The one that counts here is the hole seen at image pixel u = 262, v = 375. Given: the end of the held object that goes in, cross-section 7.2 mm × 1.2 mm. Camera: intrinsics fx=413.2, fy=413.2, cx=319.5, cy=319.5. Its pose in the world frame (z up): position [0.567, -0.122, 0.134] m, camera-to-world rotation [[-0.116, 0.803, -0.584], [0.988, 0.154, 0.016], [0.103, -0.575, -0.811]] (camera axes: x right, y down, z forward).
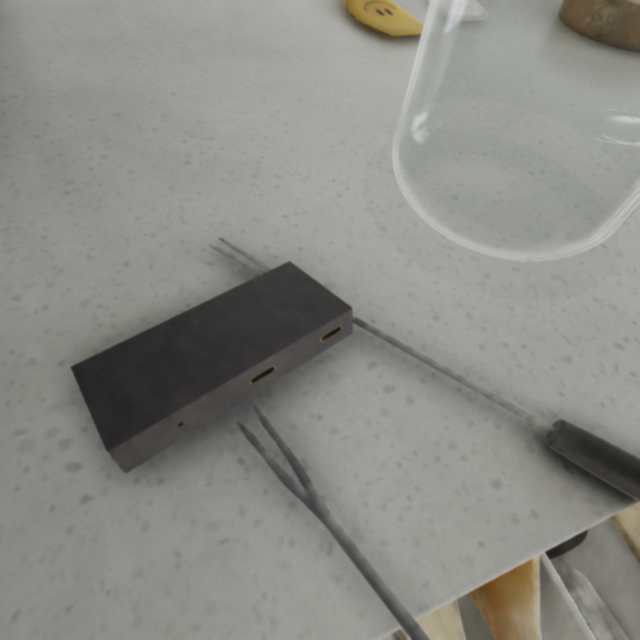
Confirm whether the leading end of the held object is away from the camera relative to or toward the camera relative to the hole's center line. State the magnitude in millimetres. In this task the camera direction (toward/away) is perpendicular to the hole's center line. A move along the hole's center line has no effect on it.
0 mm

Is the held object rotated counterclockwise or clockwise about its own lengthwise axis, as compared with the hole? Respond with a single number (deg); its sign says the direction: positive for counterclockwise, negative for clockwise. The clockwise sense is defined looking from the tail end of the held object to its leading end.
17

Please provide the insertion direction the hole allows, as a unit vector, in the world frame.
[-0.69, -0.67, -0.26]

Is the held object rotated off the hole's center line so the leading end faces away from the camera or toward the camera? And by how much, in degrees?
2° toward

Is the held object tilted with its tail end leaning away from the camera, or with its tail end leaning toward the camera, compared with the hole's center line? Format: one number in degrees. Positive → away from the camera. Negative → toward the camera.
2

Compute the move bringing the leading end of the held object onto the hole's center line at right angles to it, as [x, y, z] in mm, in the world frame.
[-7.4, 6.5, 2.6]

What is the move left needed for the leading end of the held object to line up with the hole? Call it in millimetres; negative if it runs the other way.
-10

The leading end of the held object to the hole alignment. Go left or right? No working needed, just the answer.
right
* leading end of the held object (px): [246, 414]
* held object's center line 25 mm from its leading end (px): [301, 485]
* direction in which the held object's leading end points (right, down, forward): [-0.62, -0.53, 0.58]
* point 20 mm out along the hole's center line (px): [304, 421]
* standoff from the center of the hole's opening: 6 mm
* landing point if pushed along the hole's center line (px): [234, 399]
